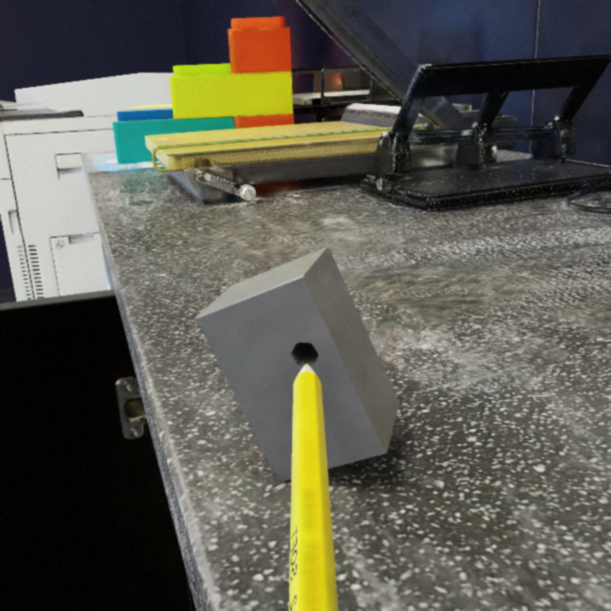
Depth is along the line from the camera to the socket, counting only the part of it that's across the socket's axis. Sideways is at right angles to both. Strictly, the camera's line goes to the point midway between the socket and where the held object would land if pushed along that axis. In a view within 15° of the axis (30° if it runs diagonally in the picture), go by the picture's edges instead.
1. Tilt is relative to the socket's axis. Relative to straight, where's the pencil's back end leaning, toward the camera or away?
It's leaning toward the camera.
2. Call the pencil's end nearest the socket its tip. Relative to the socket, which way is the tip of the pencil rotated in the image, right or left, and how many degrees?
Left, 12.0 degrees
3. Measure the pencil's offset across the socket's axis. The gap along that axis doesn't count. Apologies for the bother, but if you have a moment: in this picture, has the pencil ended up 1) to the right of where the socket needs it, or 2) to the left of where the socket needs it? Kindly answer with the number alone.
1
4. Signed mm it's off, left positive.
-1.8 mm
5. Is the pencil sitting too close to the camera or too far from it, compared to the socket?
Too close
